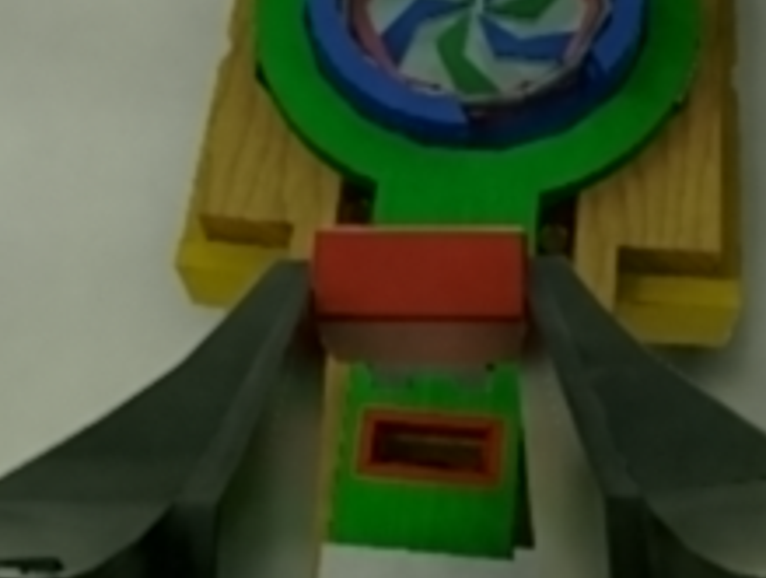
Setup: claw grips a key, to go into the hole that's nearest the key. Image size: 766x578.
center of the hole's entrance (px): (430, 446)
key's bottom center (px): (433, 378)
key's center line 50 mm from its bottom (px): (420, 278)
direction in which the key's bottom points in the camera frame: [0.03, 0.43, 0.90]
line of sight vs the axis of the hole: 18.0 degrees
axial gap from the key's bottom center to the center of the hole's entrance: 29 mm
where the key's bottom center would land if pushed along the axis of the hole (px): (440, 444)

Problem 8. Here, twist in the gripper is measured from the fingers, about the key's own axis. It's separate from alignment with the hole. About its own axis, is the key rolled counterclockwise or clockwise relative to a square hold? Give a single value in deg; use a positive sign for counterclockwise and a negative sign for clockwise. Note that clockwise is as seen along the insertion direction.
-1.1

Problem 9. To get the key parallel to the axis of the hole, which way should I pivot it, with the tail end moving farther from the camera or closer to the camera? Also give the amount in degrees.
farther, 9.0 degrees

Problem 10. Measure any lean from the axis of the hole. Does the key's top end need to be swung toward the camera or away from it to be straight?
The top end needs to be swung away from the camera.

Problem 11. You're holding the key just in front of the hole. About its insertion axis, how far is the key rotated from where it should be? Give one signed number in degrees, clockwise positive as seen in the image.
-4.7°
